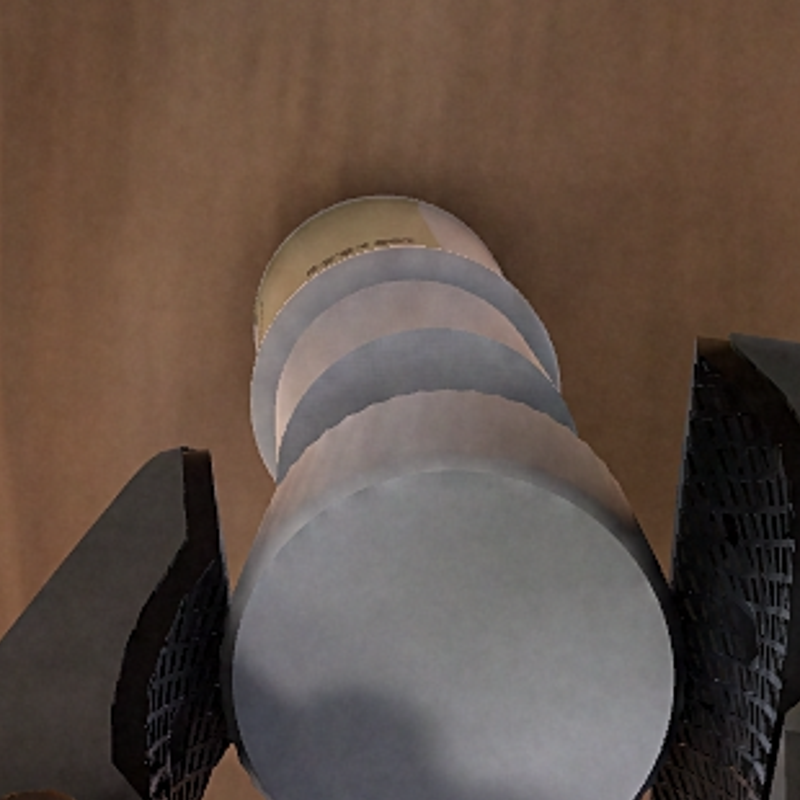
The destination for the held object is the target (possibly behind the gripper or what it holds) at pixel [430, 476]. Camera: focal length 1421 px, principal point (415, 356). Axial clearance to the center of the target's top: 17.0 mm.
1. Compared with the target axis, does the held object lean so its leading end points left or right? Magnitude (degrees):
right, 5°
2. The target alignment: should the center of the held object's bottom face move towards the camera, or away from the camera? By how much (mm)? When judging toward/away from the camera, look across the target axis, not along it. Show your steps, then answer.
Leading end at (448, 580), target at (430, 476)
Gap along the axis ≈ 17.0 mm
Pushed straight on, it lands at (429, 512)
Its miss has a component of 34.1 px away from the camera
Scale that way ≈ 8.89 px/mm
Offset = 34.1 / 8.89 = 3.8 mm
=> towards, 3.8 mm
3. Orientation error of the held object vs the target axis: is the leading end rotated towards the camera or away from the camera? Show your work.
If it were straight, the held object would be seen about 26° from end-on
It's seen about 19° from end-on
Its back end leans 26 - 19 = 7° towards the camera, so its leading end points away from the camera
=> away
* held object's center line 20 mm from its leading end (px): (452, 664)
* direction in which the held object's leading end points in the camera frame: [0.01, -0.18, 0.98]
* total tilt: 8°
